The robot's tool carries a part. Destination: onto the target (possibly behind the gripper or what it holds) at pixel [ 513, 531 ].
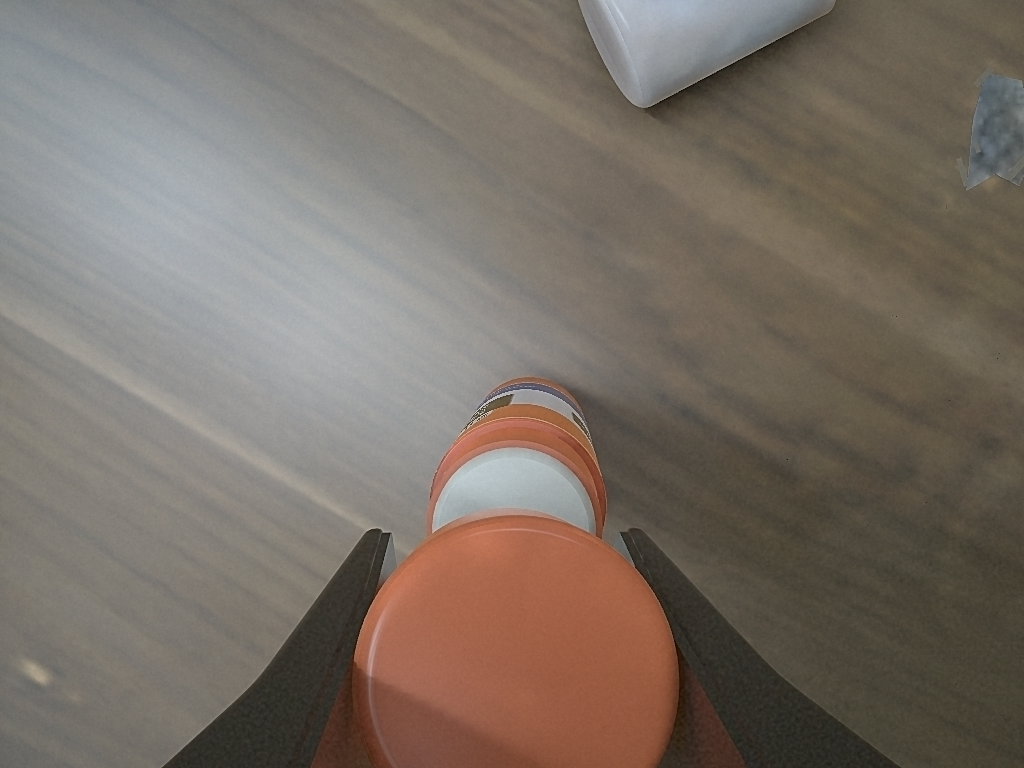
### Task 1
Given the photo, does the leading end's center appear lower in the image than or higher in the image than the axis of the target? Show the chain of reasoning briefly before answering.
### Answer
Leading end at (508, 637), target at (513, 531)
Gap along the axis ≈ 30.3 mm
Pushed straight on, it lands at (518, 559)
Its miss has a component of 27.9 px toward the bottom of the picture
Scale that way ≈ 7.13 px/mm
Offset = 27.9 / 7.13 = 3.9 mm
Final answer: lower
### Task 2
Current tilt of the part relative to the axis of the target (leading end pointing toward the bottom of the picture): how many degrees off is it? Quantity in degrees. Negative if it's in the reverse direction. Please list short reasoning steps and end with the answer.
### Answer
Leading end at (508, 637)
20 mm back along its center line: (515, 674)
If it were straight, that would be at (497, 719)
The difference has a component of 43.8 px toward the top of the picture
At about 11.33 px/mm, that's 43.8 / 11.33 = 3.9 mm
Its tail end leans asin(3.9 / 20) = 11° that way, so its leading end points toward the bottom of the picture
Final answer: 11
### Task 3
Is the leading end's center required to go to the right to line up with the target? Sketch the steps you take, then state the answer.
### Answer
Leading end at (508, 637), target at (513, 531)
Gap along the axis ≈ 30.3 mm
Pushed straight on, it lands at (518, 559)
Its miss has a component of 4.9 px to the right
Scale that way ≈ 7.27 px/mm
Offset = 4.9 / 7.27 = 0.7 mm
Final answer: no
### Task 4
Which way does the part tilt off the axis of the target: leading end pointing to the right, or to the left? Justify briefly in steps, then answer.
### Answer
Leading end at (508, 637)
20 mm back along its center line: (515, 674)
If it were straight, that would be at (497, 719)
The difference has a component of 17.2 px to the right
At about 11.71 px/mm, that's 17.2 / 11.71 = 1.5 mm
Its tail end leans asin(1.5 / 20) = 4° that way, so its leading end points to the left
Final answer: left
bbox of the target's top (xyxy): [431, 450, 595, 611]
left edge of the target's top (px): (430, 531)
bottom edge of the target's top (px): (513, 612)
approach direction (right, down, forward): [0.04, -0.09, 1.00]
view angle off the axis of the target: 14°
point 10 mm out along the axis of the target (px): (510, 551)
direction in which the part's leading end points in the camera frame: [-0.03, 0.11, 0.99]
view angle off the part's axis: 9°
